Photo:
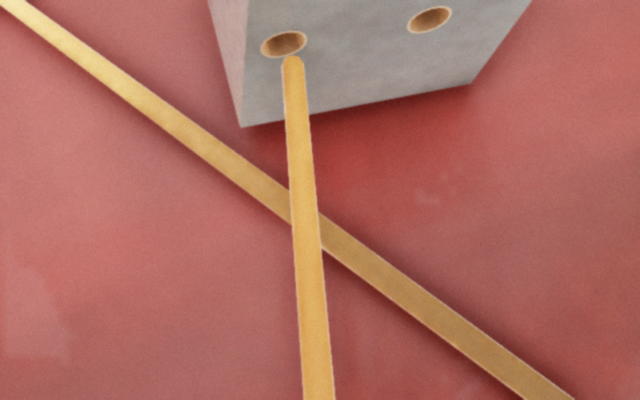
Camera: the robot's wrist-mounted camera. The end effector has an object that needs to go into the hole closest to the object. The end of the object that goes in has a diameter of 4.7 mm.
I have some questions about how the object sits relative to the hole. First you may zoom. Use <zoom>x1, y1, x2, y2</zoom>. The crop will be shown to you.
<zoom>210, 0, 430, 220</zoom>
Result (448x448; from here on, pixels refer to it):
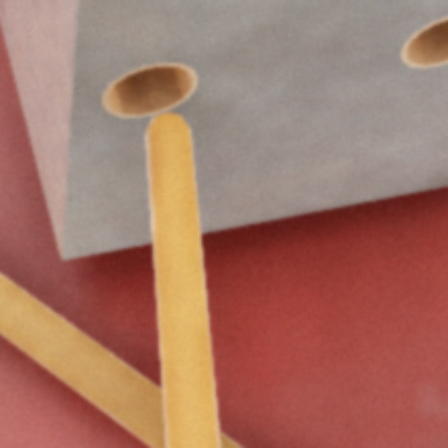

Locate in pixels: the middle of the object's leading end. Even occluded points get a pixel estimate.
x=167, y=120

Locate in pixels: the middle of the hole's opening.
x=150, y=91

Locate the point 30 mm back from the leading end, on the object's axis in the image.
x=191, y=426

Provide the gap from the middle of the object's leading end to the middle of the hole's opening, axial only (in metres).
0.005 m

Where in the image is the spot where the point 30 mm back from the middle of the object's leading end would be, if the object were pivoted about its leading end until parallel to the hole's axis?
x=252, y=416

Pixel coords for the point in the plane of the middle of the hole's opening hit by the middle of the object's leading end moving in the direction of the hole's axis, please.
x=153, y=72

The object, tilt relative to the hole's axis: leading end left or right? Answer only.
Right

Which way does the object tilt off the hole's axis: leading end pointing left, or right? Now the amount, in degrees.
Right, 10°

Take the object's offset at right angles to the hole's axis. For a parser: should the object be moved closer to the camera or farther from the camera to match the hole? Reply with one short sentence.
It should be moved farther from the camera.
